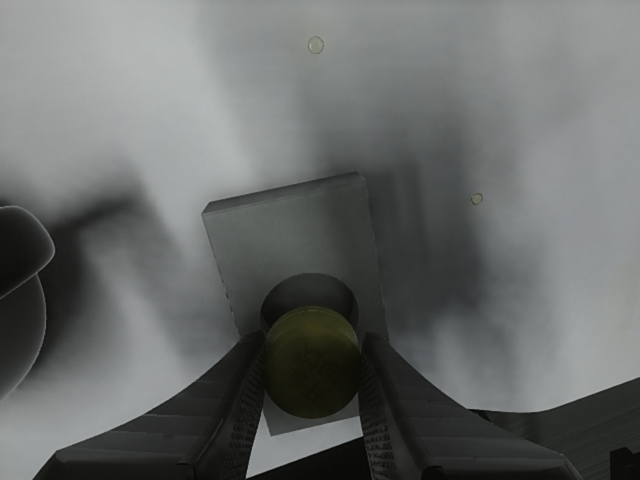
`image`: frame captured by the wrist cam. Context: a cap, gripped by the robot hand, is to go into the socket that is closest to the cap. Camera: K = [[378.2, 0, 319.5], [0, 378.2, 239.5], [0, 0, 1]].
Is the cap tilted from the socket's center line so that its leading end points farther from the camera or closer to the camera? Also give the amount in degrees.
10° farther
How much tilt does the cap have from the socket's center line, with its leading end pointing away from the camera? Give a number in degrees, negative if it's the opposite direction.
+10
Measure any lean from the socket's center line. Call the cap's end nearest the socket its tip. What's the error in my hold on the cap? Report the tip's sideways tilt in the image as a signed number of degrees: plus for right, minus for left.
3°
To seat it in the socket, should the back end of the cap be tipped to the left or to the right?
right
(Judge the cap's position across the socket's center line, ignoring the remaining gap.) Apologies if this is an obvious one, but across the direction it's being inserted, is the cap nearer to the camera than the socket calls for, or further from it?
further
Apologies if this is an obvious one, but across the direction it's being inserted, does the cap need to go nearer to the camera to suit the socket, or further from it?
nearer
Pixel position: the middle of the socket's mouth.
(309, 317)
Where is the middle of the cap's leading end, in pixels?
(311, 349)
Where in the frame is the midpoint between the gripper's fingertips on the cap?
(312, 357)
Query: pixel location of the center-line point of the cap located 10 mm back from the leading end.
(312, 364)
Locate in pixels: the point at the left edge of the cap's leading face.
(265, 355)
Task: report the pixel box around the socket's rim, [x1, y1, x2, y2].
[259, 272, 358, 359]
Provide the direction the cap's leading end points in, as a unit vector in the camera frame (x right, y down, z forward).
[-0.04, -0.18, 0.98]
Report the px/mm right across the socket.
2.9
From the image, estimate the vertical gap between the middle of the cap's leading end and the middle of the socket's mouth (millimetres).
6.7
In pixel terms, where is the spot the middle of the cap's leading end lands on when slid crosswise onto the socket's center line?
(311, 328)
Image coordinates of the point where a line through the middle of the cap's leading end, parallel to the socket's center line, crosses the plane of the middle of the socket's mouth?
(310, 337)
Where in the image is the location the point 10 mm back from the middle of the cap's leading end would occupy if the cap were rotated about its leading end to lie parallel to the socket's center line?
(314, 368)
